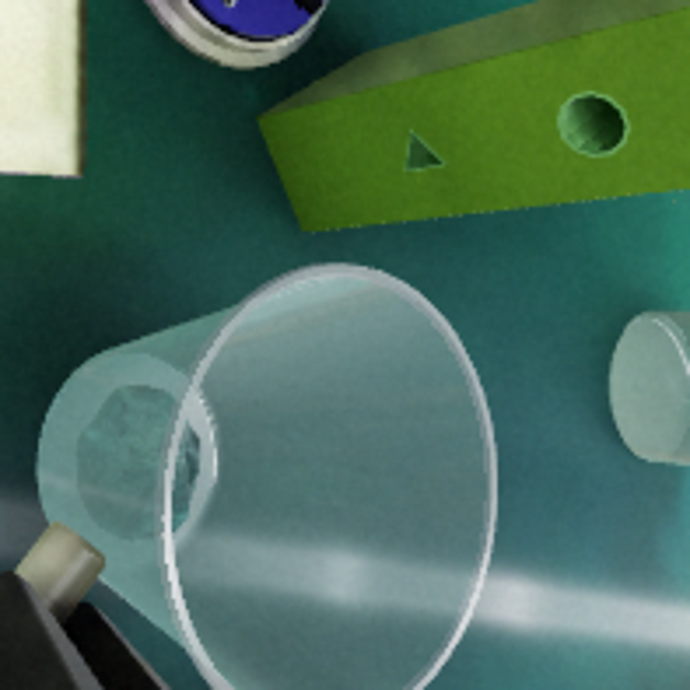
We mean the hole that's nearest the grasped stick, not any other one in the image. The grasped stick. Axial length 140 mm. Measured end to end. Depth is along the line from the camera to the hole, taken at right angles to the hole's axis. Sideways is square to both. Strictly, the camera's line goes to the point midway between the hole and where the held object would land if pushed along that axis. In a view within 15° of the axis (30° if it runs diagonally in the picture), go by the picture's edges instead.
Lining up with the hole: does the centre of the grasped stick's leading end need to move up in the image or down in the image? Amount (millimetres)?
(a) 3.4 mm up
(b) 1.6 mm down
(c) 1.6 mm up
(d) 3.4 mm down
c
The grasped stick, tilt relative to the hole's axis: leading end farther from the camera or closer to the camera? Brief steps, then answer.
If it were straight, the grasped stick would be seen about 67° from end-on
It's seen about 87° from end-on
Its tail end leans 87 - 67 = 20° farther from the camera, so its leading end points closer to the camera
Answer: closer
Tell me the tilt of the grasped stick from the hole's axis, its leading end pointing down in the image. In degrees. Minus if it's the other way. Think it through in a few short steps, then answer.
Leading end at (82, 538)
10 mm back along its center line: (32, 606)
If it were straight, that would be at (20, 587)
The difference has a component of 22.5 px down in the image
At about 8.67 px/mm, that's 22.5 / 8.67 = 2.6 mm
Its tail end leans asin(2.6 / 10) = 15° that way, so its leading end points up in the image
Answer: -15
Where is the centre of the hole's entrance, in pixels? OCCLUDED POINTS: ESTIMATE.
(592, 124)
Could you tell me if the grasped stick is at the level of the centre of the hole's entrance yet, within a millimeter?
no
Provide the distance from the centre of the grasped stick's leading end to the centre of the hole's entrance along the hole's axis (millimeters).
123.6 mm
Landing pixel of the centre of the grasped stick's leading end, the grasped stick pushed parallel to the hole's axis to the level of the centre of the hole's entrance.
(599, 131)
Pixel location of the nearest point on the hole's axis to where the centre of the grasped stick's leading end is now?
(74, 527)
